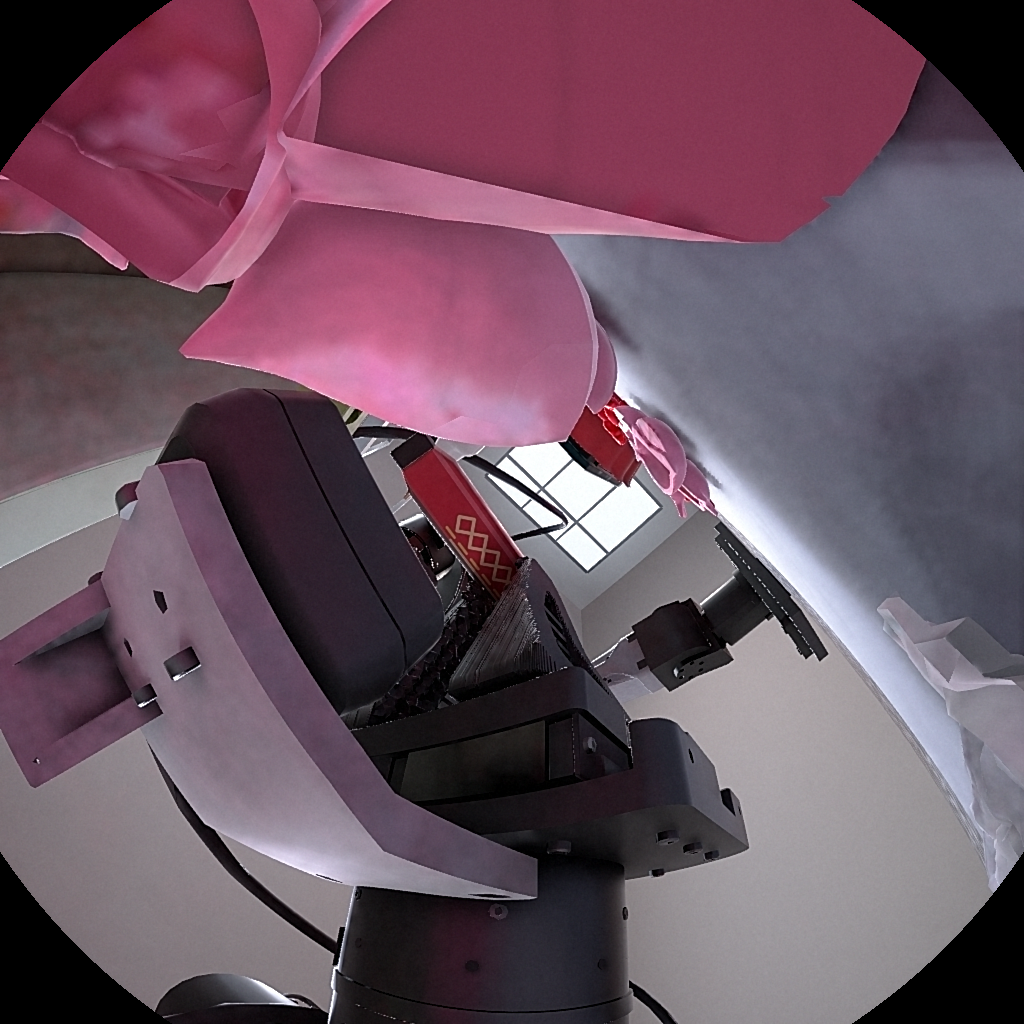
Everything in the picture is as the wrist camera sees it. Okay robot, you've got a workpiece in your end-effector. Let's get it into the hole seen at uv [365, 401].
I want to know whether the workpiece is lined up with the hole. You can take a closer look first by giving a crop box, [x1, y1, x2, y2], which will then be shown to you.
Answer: [300, 320, 570, 590]
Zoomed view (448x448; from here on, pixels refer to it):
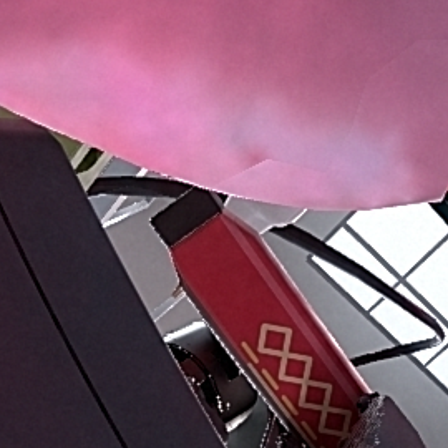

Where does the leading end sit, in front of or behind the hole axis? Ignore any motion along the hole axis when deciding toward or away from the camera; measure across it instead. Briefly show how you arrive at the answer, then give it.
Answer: Leading end at (176, 199), hole at (108, 135)
Gap along the axis ≈ 16.0 mm
Pushed straight in, it lands at (120, 146)
Its miss has a component of 15.5 px away from the viewer
Scale that way ≈ 1.26 px/mm
Offset = 15.5 / 1.26 = 12.3 mm
Answer: Behind

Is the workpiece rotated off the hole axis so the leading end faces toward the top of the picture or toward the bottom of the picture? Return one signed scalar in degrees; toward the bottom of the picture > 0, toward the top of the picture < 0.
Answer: -12

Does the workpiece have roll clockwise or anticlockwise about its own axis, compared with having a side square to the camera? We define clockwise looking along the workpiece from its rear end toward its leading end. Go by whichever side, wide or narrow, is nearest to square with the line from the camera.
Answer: Anticlockwise

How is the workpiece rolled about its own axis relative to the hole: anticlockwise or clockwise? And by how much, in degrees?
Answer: 10° clockwise

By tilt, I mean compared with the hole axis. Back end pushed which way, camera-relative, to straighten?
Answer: Toward the camera.

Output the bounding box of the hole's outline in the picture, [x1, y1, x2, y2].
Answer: [69, 95, 148, 176]

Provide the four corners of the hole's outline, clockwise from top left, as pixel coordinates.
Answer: (128, 97), (148, 95), (91, 169), (69, 176)

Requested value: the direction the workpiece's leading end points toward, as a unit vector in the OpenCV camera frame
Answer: [-0.55, -0.79, -0.27]

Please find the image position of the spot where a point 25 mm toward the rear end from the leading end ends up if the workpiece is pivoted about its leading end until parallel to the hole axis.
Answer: (268, 284)
